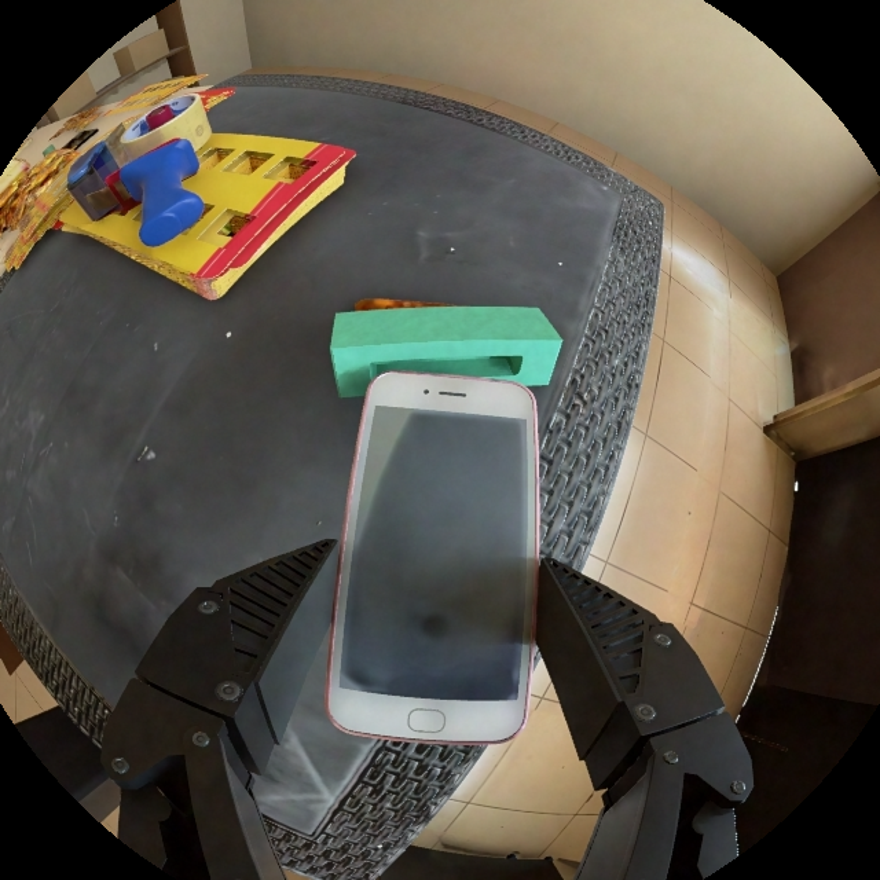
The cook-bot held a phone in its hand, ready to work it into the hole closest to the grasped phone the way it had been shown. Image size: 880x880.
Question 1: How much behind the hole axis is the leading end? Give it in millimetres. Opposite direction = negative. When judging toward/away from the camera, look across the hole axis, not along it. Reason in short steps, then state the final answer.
Leading end at [453, 380], hole at [448, 368]
Gap along the axis ≈ 11.2 mm
Pushed straight in, it lands at [448, 364]
Its miss has a component of 3.9 px toward the viewer
Scale that way ≈ 1.74 px/mm
Offset = 3.9 / 1.74 = 2.2 mm
So: -2.2

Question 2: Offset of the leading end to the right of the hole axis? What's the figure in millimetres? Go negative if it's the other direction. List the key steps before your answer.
Leading end at [453, 380], hole at [448, 368]
Gap along the axis ≈ 11.2 mm
Pushed straight in, it lands at [448, 364]
Its miss has a component of 1.3 px to the right
Scale that way ≈ 2.24 px/mm
Offset = 1.3 / 2.24 = 0.6 mm
So: 0.6

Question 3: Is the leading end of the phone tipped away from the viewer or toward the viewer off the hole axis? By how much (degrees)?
Toward, 13°

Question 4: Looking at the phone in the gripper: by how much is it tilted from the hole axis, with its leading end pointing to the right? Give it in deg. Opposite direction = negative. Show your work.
Leading end at [453, 380]
50 mm back along its center line: [444, 496]
If it were straight, that would be at [480, 477]
The difference has a component of 41.2 px to the left
At about 2.89 px/mm, that's 41.2 / 2.89 = 14.3 mm
Its back end leans asin(14.3 / 50) = 17° that way, so its leading end points to the right
So: 17
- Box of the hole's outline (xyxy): [368, 355, 524, 383]
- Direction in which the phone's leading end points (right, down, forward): [0.08, -0.91, 0.40]
